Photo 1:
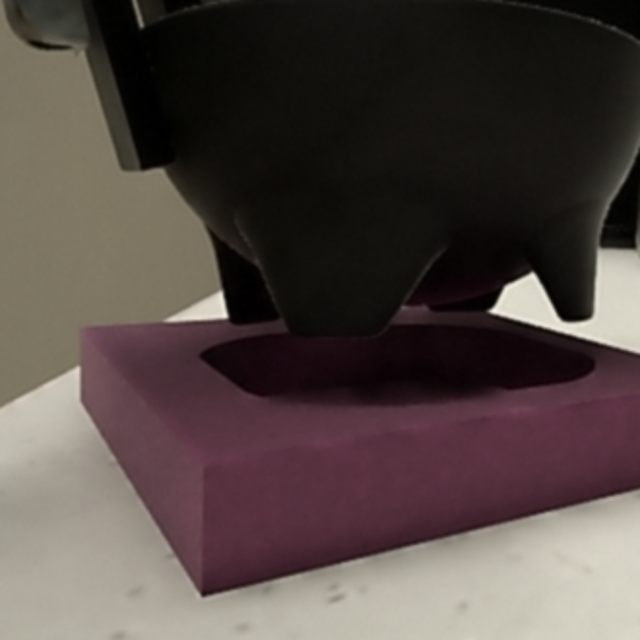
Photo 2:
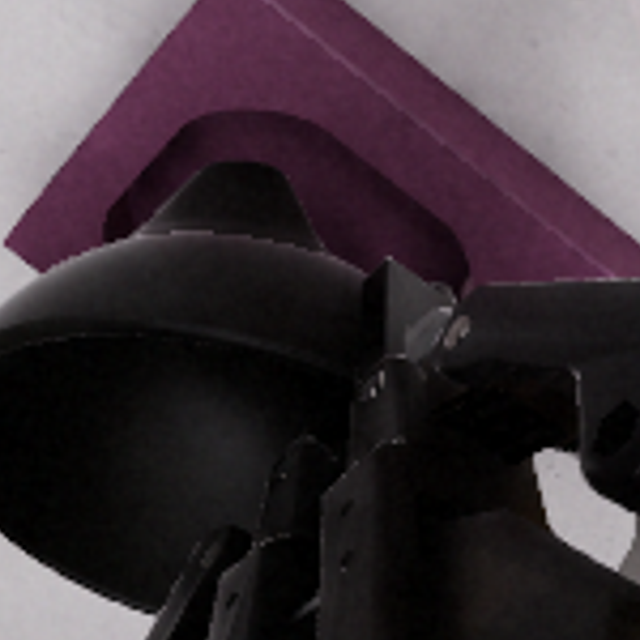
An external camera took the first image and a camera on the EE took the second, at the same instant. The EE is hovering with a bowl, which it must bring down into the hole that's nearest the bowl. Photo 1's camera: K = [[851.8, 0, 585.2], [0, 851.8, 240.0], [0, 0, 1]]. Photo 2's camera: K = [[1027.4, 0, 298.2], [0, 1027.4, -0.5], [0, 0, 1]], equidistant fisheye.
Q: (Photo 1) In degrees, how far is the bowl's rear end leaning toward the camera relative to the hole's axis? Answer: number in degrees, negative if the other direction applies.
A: -6
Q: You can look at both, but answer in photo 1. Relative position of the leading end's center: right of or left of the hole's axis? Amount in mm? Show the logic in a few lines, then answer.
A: Leading end at (411, 322), hole at (401, 355)
Gap along the axis ≈ 7.8 mm
Pushed straight in, it lands at (410, 353)
Its miss has a component of 8.3 px right
Scale that way ≈ 4.19 px/mm
Offset = 8.3 / 4.19 = 2.0 mm
Answer: right, 2.0 mm
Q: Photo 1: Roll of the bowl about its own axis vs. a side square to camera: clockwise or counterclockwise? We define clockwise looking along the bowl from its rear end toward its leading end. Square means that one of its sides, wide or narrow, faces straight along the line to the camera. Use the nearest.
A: counterclockwise
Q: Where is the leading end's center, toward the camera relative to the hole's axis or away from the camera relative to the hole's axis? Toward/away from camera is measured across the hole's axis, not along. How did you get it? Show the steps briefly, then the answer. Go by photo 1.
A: Photo 1: leading end at (411, 322), hole at (401, 355)
Photo 2: leading end at (269, 301), hole at (279, 271)
Let g be the gap along the axis, d the offset away from photo 1's camera, and s the offset to the right in photo 1
s ≈ 2.0 mm
In photo 1 it looks 8.2 mm out along the axis: 0.98 g + 0.2 d = 8.2
In photo 2 it looks 0.5 mm across the axis (right is positive): 0.69 d - 0.72 s = 0.5
Solving: g = 7.8 mm, d = 2.8 mm
Answer: away
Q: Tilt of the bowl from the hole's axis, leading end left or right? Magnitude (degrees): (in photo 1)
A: right, 2°
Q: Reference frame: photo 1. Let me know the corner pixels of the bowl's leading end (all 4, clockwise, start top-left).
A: (216, 323), (472, 309), (621, 320), (309, 342)
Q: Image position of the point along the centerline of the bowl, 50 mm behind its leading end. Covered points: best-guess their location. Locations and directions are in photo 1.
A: (408, 119)
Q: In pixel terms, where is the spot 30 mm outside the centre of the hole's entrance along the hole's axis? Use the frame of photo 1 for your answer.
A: (405, 232)
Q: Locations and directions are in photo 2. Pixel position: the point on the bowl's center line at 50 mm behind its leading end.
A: (224, 469)
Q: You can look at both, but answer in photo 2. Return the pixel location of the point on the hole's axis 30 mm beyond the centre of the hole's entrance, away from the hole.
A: (244, 355)
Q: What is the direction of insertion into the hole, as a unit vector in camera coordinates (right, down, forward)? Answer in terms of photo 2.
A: [0.25, -0.43, 0.87]
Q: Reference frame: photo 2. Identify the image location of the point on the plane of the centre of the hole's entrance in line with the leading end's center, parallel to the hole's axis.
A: (277, 280)
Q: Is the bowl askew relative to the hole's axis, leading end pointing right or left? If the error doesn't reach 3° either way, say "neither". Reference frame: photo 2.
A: left
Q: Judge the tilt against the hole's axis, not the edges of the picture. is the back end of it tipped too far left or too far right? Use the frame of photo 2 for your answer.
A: right
